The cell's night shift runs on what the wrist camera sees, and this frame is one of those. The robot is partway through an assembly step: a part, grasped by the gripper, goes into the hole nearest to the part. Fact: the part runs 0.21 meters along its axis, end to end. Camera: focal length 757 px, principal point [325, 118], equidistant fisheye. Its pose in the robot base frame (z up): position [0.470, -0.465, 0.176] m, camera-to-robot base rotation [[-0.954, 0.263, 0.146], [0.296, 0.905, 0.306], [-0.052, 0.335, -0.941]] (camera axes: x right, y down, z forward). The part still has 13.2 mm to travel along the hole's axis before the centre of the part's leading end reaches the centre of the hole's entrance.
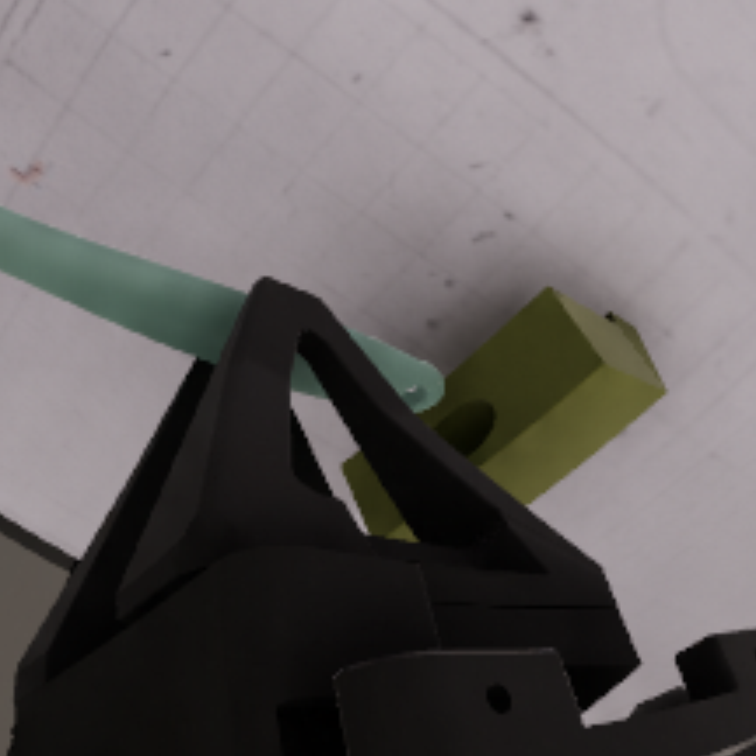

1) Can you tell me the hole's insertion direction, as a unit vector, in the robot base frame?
[-0.45, 0.77, -0.44]
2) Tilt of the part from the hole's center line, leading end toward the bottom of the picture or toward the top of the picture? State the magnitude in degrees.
down, 1°
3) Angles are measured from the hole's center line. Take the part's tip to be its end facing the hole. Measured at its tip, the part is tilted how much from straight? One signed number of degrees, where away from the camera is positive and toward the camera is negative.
-12°
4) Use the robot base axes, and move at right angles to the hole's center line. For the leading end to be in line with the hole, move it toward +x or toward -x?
+x
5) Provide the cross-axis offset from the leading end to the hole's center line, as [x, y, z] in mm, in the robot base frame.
[4.5, 5.0, 4.1]
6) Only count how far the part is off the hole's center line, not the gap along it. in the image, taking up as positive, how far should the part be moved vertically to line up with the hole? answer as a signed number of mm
-8 mm
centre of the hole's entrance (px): [457, 435]
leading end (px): [438, 396]
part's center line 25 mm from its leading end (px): [351, 370]
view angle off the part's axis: 49°
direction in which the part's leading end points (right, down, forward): [0.80, 0.42, 0.42]
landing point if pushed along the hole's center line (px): [470, 405]
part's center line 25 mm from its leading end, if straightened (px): [366, 375]
